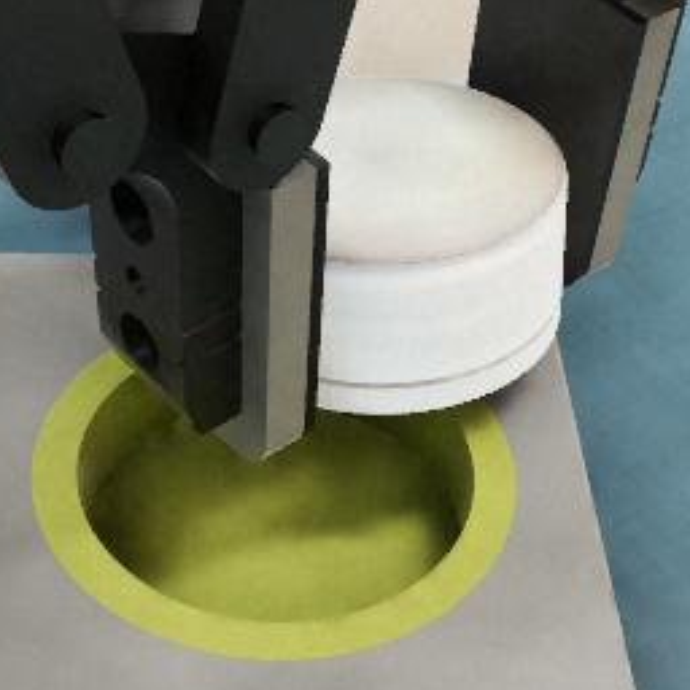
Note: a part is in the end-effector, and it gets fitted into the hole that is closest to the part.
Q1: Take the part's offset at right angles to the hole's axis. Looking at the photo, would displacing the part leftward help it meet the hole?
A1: Yes
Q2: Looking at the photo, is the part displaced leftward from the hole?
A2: No
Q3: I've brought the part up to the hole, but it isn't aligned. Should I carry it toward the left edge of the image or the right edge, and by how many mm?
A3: The left edge, 10 mm
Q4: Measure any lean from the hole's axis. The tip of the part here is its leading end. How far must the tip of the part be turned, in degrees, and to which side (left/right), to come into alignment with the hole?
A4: 5 degrees, left
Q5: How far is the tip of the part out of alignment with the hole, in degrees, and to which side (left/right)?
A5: 5 degrees, right
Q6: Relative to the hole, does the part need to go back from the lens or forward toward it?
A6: Forward toward the lens, 24 mm.
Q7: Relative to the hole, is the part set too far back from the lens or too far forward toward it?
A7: Too far back from the lens, 24 mm.
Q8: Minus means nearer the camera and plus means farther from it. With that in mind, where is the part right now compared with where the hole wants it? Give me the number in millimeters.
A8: +24 mm
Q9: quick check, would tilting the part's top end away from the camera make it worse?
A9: yes
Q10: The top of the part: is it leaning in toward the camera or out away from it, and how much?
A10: Out away from the camera, 6 degrees
